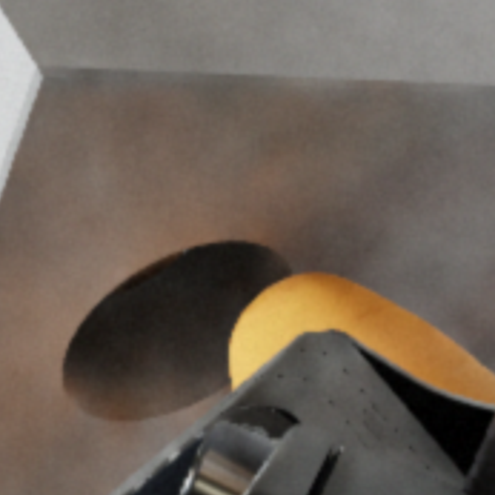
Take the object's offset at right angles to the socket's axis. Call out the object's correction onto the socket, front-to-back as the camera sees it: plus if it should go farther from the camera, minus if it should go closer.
+2.3 mm
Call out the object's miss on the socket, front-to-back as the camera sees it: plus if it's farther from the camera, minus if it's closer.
-2.3 mm
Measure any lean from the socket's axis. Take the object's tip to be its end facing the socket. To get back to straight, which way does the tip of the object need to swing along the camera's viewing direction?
Away from the camera
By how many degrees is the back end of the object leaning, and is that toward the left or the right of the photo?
4°, toward the right.
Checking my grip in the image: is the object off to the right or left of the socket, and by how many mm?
Right, 11.2 mm
